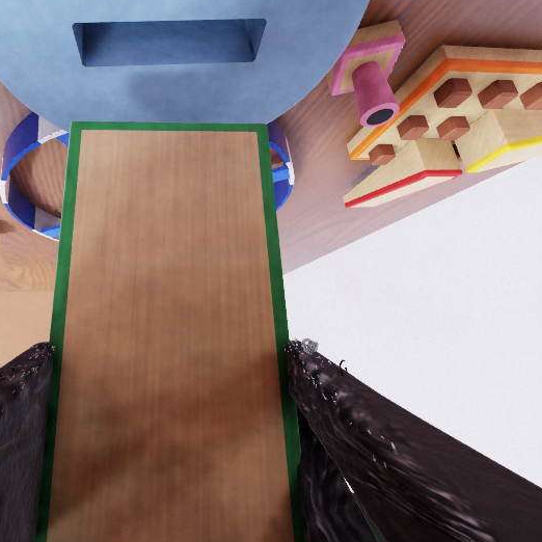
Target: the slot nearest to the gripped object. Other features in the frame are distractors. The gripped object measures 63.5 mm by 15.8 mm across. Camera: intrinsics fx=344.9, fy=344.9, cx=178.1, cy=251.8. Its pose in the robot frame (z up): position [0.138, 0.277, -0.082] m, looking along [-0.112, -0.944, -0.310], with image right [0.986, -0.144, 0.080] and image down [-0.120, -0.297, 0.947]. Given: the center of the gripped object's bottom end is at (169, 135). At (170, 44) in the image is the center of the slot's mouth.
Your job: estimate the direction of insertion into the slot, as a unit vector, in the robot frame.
[0.00, 0.00, -1.00]
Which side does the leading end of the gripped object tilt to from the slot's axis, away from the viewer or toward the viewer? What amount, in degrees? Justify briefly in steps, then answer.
If it were straight, the gripped object would be seen about 53° from end-on
It's seen about 54° from end-on
Its back end leans 54 - 53 = 1° away from the viewer, so its leading end points toward the viewer
So: toward, 1 degree
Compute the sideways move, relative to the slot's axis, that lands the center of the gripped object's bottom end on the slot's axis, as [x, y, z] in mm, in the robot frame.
[3.8, 6.1, 0.0]
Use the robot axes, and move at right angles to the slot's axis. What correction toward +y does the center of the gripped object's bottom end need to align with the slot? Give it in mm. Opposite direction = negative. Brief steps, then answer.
Move to the right ≈ 3.2 mm, along [1.00, -0.10, 0.00]
Move away from the viewer ≈ -6.4 mm, along [-0.10, -1.00, 0.00]
y: 3.2 × -0.1 + -6.4 × -1.0 = 6.1 mm
So: +6.1
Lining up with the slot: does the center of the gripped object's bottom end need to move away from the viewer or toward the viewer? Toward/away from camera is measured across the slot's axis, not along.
toward
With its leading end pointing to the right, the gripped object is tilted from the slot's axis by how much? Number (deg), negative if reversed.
+4
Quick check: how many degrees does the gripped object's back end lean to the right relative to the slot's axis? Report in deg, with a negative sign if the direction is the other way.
-4
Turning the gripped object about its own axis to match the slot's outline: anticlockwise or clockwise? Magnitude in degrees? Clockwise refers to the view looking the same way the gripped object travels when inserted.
0 degrees
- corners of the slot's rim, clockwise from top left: (70, 22), (267, 18), (254, 61), (82, 67)
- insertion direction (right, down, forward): [-0.08, -0.95, 0.31]
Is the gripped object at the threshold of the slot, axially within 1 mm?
no
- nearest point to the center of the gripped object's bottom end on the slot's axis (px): (178, 121)
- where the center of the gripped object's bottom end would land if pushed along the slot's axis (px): (163, 60)
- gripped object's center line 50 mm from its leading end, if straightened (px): (181, 277)
